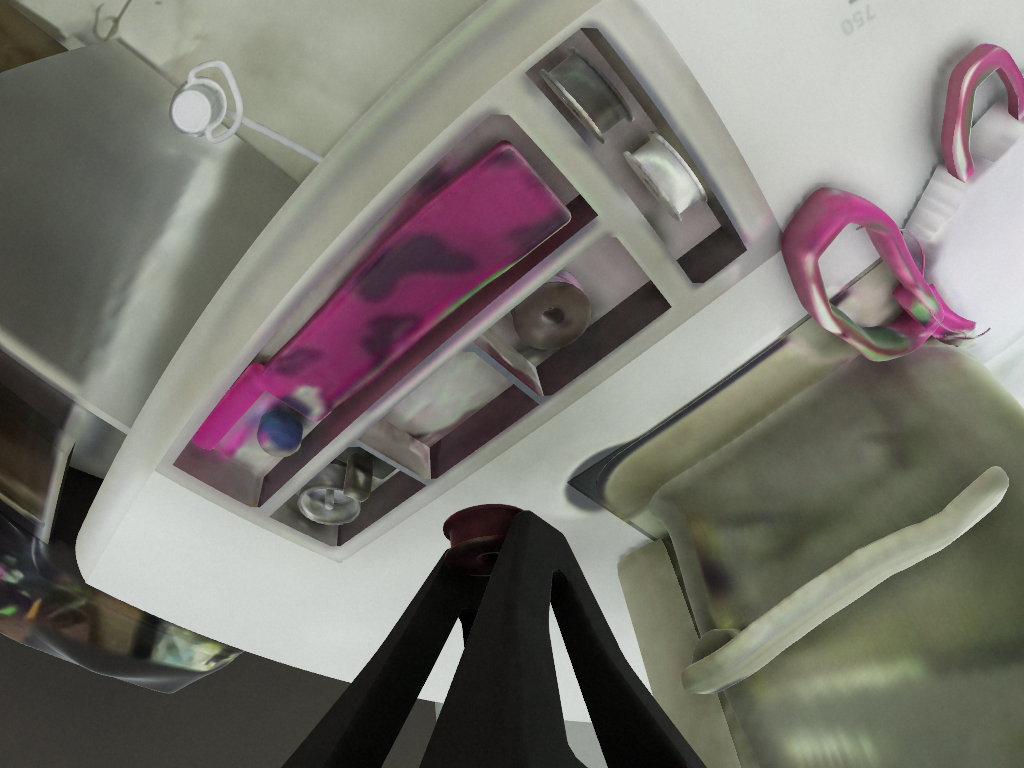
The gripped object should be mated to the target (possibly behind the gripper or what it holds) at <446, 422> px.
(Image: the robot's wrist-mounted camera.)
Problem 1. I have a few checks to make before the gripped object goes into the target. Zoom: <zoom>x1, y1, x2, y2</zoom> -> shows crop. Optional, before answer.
<zoom>260, 250, 650, 640</zoom>
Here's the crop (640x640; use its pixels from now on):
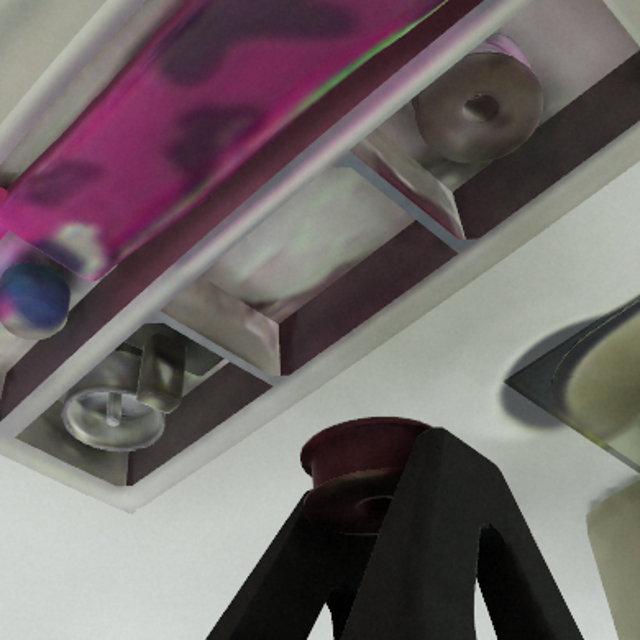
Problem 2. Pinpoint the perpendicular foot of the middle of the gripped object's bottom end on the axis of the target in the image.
[320, 459]
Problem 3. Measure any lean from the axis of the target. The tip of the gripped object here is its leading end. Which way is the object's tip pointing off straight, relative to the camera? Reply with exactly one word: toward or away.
toward
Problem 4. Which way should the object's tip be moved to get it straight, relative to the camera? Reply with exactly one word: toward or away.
away
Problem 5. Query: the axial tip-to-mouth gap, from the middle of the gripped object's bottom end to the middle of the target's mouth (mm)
36.1 mm
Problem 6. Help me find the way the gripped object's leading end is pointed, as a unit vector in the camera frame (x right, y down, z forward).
[-0.12, -0.73, 0.67]
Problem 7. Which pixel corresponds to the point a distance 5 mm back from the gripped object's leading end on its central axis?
[376, 484]
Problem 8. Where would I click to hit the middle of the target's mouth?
[306, 283]
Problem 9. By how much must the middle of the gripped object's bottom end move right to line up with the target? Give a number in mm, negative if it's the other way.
-7.5
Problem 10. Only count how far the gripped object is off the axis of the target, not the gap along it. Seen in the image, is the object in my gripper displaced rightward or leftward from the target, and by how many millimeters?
Rightward, 7.5 mm
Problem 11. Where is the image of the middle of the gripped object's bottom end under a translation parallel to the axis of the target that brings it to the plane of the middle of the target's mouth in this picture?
[350, 277]
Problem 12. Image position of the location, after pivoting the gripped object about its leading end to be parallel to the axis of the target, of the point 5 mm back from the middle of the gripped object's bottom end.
[376, 482]
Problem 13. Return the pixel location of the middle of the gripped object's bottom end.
[372, 452]
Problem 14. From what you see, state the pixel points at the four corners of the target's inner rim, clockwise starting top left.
[158, 310], [339, 157], [459, 253], [280, 381]
